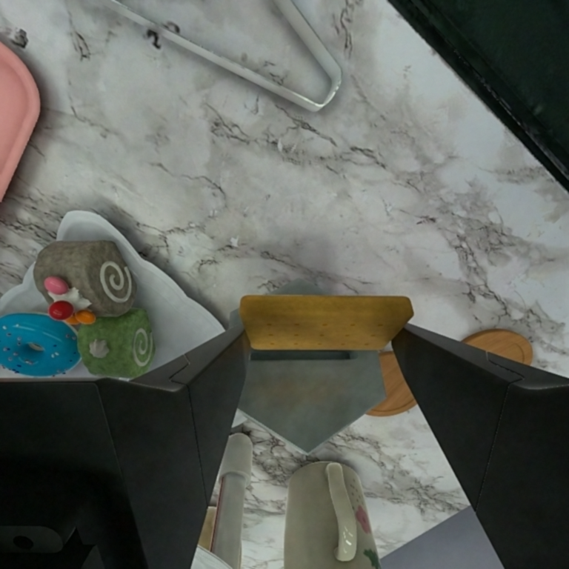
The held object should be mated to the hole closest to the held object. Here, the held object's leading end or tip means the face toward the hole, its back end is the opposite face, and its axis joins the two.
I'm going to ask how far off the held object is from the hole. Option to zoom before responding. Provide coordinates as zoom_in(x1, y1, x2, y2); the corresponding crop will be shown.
zoom_in(190, 260, 400, 470)
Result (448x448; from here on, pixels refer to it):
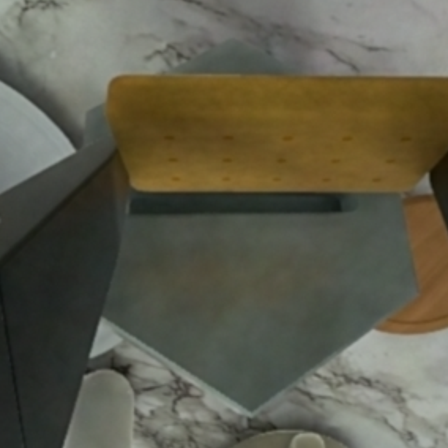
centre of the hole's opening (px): (240, 195)
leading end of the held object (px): (271, 176)
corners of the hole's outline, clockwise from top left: (123, 178), (354, 176), (360, 212), (121, 215)
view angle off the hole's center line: 17°
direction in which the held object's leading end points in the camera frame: [-0.01, 0.53, 0.85]
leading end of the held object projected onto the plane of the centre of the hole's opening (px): (257, 212)
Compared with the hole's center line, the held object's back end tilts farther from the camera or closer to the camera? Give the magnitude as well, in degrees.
1° farther
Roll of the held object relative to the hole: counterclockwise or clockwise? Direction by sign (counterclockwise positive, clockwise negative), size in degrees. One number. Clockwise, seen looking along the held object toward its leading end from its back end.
-1
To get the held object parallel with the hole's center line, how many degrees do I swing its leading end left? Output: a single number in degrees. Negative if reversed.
1
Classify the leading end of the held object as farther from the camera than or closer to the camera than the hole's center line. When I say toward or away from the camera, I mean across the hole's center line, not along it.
closer
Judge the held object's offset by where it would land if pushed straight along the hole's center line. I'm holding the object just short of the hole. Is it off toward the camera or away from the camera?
It's off toward the camera.
